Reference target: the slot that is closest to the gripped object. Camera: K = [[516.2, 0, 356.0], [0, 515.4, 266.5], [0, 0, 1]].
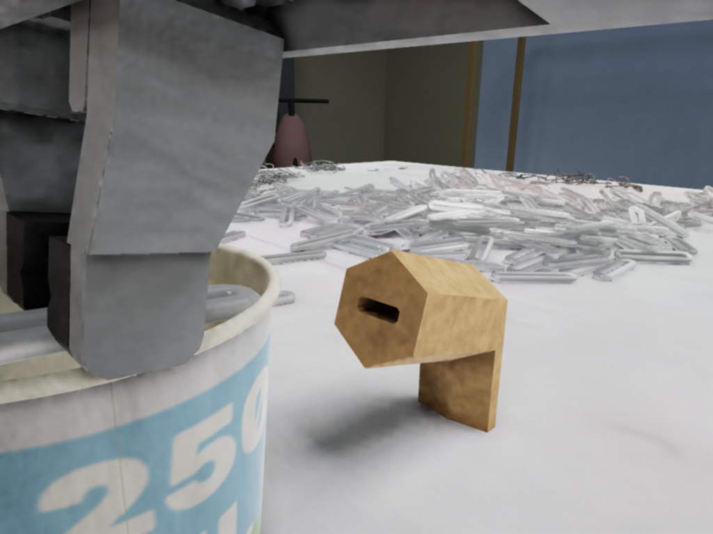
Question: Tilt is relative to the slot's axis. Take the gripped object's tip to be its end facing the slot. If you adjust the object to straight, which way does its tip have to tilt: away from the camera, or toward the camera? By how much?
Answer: Away from the camera, 4 degrees
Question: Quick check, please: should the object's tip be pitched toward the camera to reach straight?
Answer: No
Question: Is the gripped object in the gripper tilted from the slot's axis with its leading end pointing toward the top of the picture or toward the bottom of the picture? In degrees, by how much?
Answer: Up, 11°
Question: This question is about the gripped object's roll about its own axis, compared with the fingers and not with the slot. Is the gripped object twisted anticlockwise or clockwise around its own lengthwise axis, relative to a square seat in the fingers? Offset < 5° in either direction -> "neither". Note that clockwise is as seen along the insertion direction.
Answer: neither
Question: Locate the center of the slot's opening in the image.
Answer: [377, 309]
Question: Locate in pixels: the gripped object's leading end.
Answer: [253, 295]
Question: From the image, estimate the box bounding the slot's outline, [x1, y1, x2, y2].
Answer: [357, 296, 399, 323]
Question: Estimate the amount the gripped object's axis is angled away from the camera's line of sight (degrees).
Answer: 56°
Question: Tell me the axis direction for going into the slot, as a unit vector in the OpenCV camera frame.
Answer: [0.64, 0.09, 0.76]
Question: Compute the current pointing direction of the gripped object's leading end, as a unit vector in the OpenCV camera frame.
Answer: [0.69, -0.10, 0.72]
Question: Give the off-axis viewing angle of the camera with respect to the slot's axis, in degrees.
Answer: 38°
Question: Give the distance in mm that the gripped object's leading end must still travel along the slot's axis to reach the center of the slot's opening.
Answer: 44.3 mm
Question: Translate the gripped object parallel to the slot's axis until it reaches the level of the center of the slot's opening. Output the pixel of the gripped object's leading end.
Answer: [379, 302]
